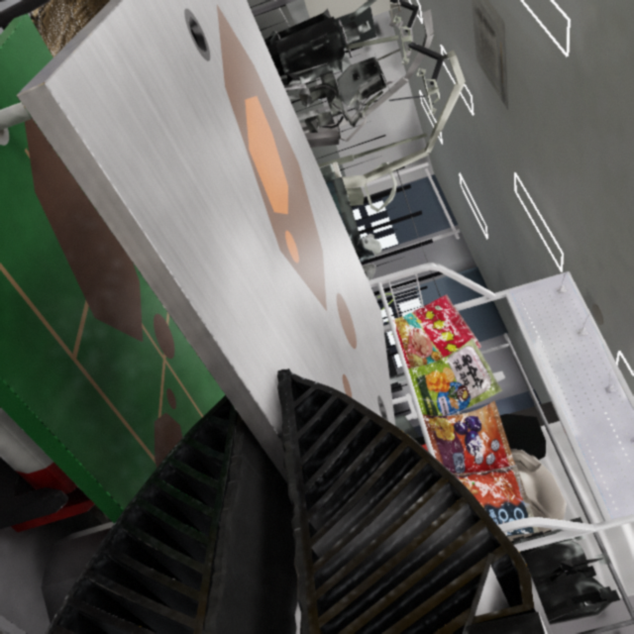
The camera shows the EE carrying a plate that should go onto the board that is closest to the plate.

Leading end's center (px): (295, 267)
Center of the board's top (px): (131, 324)
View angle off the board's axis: 69°
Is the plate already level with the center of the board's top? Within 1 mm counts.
No
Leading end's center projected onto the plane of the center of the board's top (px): (130, 321)
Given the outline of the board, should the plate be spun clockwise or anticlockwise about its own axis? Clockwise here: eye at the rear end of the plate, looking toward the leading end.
Anticlockwise
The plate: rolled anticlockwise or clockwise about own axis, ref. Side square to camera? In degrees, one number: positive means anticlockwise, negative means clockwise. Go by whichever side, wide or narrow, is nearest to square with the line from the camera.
32
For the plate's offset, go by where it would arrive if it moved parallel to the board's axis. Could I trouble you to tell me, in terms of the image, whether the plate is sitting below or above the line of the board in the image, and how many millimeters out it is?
Above, 0.8 mm
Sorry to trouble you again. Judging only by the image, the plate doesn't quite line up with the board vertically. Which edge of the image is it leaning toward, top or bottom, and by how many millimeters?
Top, 0.8 mm
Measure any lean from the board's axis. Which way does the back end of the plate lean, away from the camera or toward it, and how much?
Toward the camera, 8 degrees.
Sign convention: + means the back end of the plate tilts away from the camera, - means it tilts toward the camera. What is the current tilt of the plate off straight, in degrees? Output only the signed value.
-8
